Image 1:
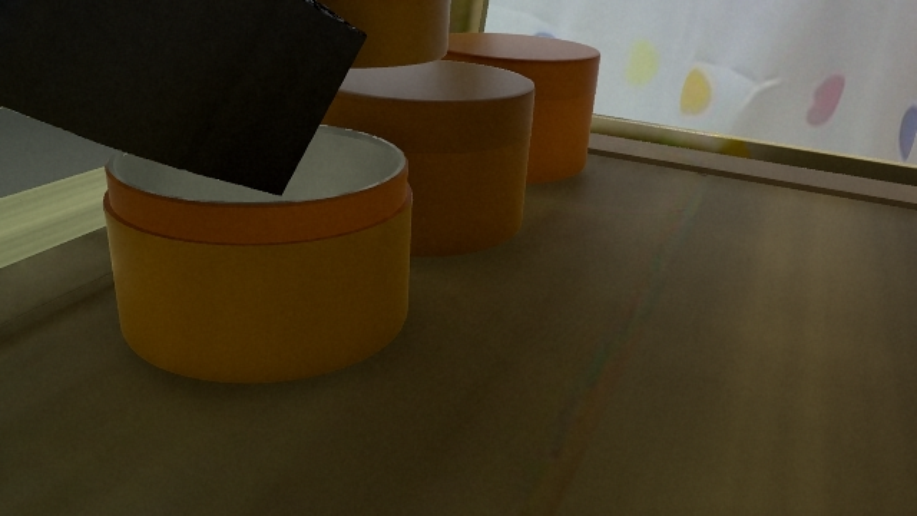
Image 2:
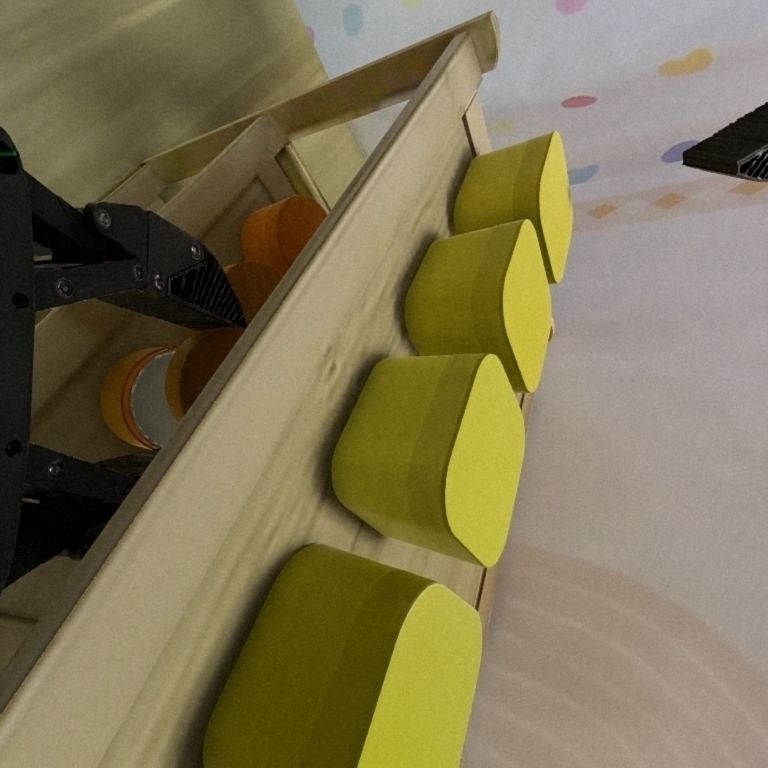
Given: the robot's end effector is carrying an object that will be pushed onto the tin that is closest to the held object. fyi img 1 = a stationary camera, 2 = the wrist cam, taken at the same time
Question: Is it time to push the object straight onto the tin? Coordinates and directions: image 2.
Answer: Not yet. Move the object 8 mm toward the bottom of the picture and 6 mm nearer to the camera. Then push it straight on.
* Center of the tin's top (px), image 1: (262, 154)
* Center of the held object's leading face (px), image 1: (297, 42)
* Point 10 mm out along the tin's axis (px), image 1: (261, 96)
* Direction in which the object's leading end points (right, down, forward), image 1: [-0.07, 0.92, 0.38]
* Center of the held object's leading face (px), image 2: (222, 385)
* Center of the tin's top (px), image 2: (187, 400)
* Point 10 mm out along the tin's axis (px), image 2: (199, 401)
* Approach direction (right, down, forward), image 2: [-0.82, -0.02, 0.57]
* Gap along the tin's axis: 18 mm
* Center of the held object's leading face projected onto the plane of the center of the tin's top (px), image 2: (200, 384)
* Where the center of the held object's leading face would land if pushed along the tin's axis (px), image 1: (298, 143)
